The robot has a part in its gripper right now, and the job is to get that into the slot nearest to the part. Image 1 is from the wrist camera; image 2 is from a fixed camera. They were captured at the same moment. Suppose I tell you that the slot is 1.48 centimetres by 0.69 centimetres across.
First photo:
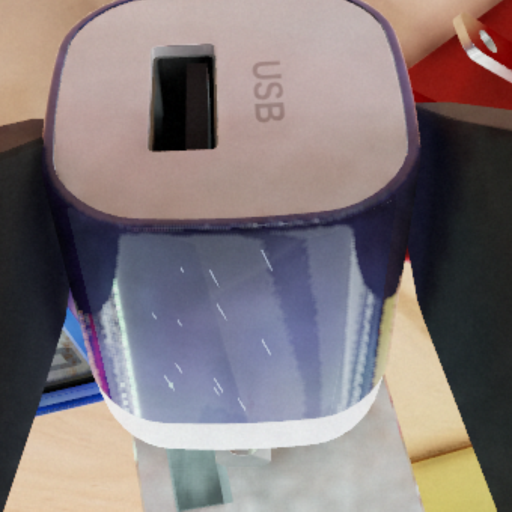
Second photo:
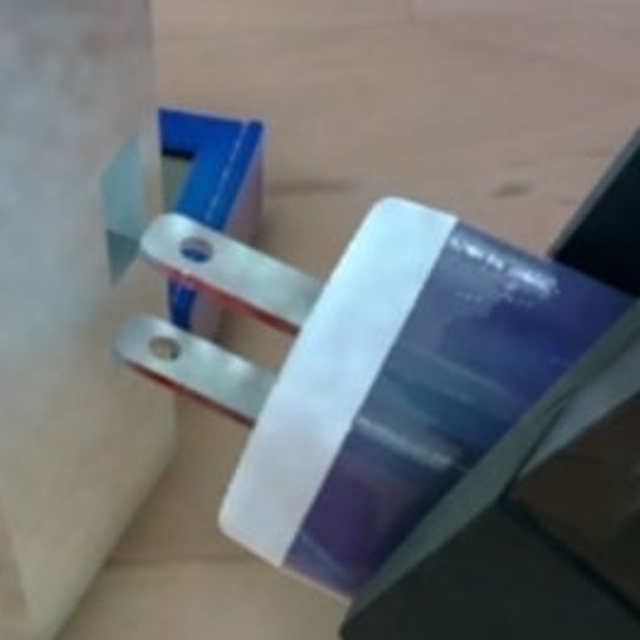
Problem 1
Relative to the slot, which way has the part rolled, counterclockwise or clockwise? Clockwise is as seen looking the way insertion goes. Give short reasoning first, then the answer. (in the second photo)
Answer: Across its leading end, its midline runs from [118, 337] to [148, 227]
Matched to the slot, that would run from [123, 328] to [142, 235]
So it's rolled about 10° clockwise
Final answer: clockwise
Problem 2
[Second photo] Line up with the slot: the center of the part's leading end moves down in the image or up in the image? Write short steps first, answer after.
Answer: Leading end at [132, 284], slot at [124, 212]
Gap along the axis ≈ 4.2 mm
Pushed straight in, it lands at [93, 269]
Its miss has a component of 64.3 px down in the image
Scale that way ≈ 10.97 px/mm
Offset = 64.3 / 10.97 = 5.9 mm
Final answer: up
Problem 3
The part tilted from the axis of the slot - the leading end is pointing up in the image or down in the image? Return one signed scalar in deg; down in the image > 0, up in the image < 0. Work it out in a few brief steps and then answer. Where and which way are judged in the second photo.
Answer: Leading end at [132, 284]
30 mm back along its center line: [433, 429]
If it were straight, that would be at [443, 400]
The difference has a component of 32.4 px down in the image
At about 11.79 px/mm, that's 32.4 / 11.79 = 2.7 mm
Its rear end leans asin(2.7 / 30) = 5° that way, so its leading end points up in the image
Final answer: -5
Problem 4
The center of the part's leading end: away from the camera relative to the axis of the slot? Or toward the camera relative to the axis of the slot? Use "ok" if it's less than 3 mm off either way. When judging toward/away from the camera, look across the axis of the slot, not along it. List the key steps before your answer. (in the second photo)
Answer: The second photo: leading end at [132, 284], slot at [124, 212]
The first photo: leading end at [242, 414], slot at [194, 447]
Let g be the gap along the axis, d the offset away from the second photo's camera, and s the offset downward in the second photo
s ≈ 5.9 mm
In the second photo it looks 2.9 mm out along the axis: 0.92 g + 0.39 d - 0.01 s = 2.9
In the first photo it looks 5.5 mm across the axis (right is positive): -0.79 d + 0.61 s = 5.5
Solving: g = 4.2 mm, d = -2.4 mm
Final answer: ok
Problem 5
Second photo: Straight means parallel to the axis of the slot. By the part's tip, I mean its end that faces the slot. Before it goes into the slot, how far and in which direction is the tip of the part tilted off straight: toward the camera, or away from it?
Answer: 11° toward the camera
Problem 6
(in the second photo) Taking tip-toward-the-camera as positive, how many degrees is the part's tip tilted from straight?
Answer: 11 degrees
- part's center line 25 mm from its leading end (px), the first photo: [236, 287]
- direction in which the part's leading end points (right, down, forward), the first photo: [0.06, 0.65, 0.76]
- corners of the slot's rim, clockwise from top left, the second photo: [137, 128], [146, 243], [111, 291], [99, 178]
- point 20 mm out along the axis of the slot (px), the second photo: [320, 282]
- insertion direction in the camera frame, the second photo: [-0.85, -0.39, 0.36]
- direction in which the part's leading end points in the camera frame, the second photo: [-0.88, -0.45, 0.16]
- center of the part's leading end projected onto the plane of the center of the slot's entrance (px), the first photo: [240, 426]
